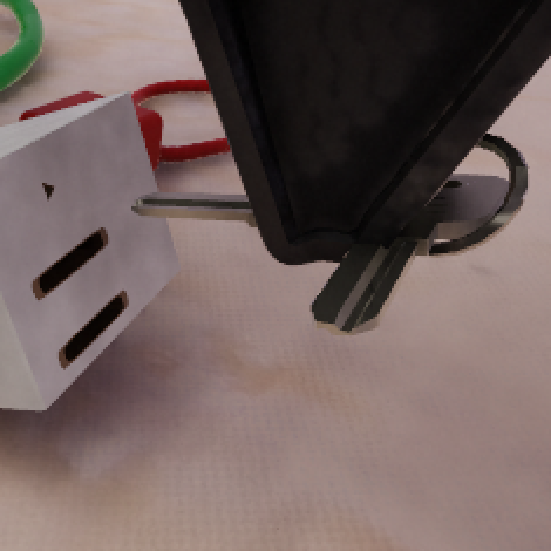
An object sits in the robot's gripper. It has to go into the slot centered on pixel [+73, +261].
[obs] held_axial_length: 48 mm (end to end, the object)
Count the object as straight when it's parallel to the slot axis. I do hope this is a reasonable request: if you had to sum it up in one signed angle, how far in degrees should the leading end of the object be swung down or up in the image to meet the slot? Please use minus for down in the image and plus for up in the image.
-10°
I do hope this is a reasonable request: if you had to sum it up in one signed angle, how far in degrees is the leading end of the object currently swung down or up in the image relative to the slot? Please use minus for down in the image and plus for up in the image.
+10°
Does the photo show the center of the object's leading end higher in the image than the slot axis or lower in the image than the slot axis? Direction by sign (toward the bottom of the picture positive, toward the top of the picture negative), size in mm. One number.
-7.3
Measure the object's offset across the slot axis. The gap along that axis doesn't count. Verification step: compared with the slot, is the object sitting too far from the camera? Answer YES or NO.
YES
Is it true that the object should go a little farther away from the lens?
No
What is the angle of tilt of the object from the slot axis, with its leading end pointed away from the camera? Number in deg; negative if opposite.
-4
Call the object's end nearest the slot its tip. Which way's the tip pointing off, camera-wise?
Toward the camera.
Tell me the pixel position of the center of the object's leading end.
(135, 204)
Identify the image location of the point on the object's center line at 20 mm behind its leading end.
(271, 209)
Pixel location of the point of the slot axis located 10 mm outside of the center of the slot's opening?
(127, 255)
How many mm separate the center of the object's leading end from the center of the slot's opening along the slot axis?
10.1 mm
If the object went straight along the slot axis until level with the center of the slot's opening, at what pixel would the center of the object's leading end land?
(81, 212)
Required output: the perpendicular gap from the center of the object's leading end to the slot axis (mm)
8.2
